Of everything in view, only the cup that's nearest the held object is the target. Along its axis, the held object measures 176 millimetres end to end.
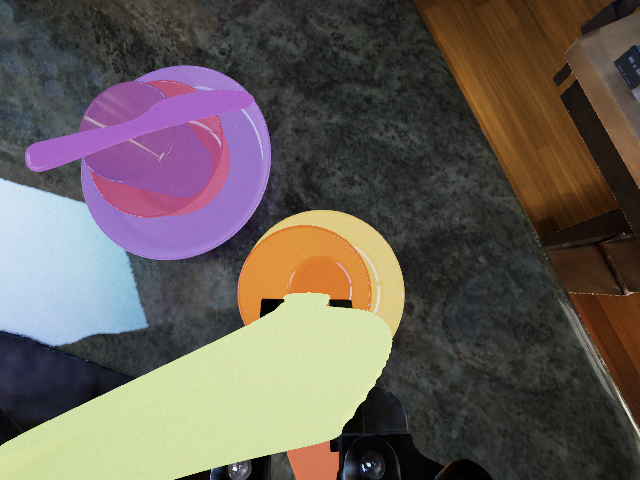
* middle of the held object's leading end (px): (308, 295)
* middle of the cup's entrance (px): (302, 292)
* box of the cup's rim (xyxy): [240, 228, 368, 359]
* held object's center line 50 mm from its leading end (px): (305, 300)
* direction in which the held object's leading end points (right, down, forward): [-0.01, 0.13, 0.99]
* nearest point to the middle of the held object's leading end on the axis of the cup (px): (300, 292)
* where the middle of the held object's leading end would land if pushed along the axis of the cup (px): (310, 295)
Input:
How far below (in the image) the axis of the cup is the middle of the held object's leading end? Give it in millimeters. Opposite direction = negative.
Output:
2
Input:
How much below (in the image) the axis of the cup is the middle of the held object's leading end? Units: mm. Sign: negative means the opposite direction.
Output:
2
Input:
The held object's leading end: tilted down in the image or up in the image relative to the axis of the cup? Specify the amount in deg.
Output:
0 degrees
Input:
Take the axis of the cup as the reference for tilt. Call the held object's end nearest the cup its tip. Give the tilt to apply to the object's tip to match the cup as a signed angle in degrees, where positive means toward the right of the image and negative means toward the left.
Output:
+7°
